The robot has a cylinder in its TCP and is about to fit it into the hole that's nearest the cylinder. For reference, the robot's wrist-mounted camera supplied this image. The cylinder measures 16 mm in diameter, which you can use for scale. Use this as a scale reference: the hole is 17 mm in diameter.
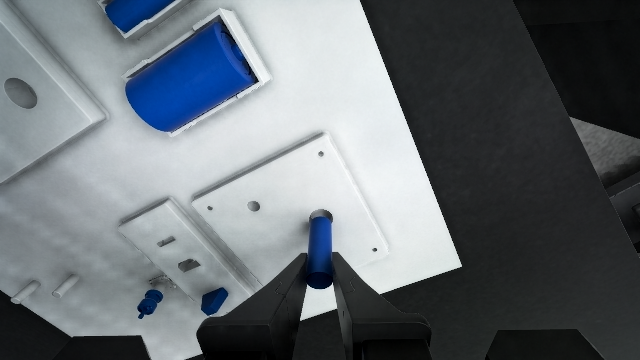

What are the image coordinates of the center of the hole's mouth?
(321, 219)
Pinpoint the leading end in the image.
(320, 224)
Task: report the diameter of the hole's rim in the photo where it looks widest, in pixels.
23
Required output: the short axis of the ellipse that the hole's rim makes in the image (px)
19
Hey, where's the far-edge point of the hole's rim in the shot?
(320, 228)
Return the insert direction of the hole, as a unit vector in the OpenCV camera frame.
[0.01, -0.46, 0.89]
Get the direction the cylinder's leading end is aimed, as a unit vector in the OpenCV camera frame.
[0.02, -0.54, 0.84]
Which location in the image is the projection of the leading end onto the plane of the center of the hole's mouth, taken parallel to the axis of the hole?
(320, 223)
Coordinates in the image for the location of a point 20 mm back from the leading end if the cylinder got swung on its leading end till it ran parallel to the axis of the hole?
(320, 242)
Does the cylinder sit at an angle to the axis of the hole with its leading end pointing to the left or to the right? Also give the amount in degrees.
0.3 deg right
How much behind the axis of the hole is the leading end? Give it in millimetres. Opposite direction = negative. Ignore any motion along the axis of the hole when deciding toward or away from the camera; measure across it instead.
3.7
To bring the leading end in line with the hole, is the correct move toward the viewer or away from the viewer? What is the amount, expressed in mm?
3.7 mm toward
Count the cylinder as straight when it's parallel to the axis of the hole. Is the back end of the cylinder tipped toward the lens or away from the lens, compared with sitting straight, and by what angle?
Away from the lens, 5.4°
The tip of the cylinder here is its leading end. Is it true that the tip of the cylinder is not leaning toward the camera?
No
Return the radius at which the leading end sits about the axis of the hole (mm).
3.7
